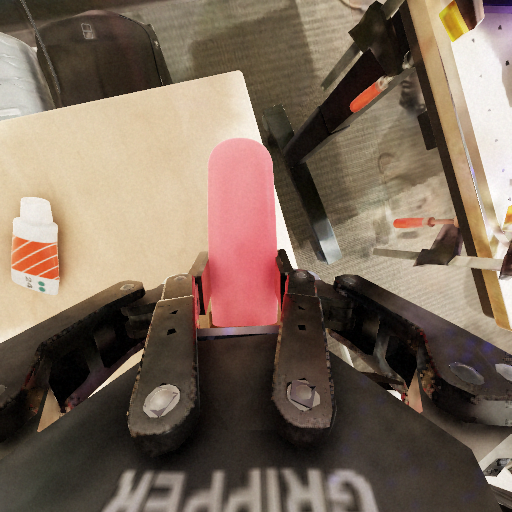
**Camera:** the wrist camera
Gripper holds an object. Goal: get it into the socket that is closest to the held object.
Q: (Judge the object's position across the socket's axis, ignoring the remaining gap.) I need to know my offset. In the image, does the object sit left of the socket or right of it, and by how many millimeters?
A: Right of it, 2.1 mm
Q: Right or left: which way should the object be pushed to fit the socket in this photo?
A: It should be pushed to the left.
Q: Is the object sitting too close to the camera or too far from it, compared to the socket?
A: Too close
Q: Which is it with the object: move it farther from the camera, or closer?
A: Move it farther from the camera, 1.9 mm.
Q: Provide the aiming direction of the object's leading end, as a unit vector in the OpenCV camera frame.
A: [0.01, 0.94, 0.34]
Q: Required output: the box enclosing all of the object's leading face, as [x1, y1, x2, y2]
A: [211, 306, 278, 327]
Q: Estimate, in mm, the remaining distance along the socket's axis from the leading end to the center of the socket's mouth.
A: 1.3 mm
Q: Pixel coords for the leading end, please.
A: x=245, y=316
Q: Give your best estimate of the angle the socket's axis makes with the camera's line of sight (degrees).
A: 53
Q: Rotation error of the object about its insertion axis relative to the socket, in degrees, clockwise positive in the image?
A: +8
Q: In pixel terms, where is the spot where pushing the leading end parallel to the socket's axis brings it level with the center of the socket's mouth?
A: x=245, y=318
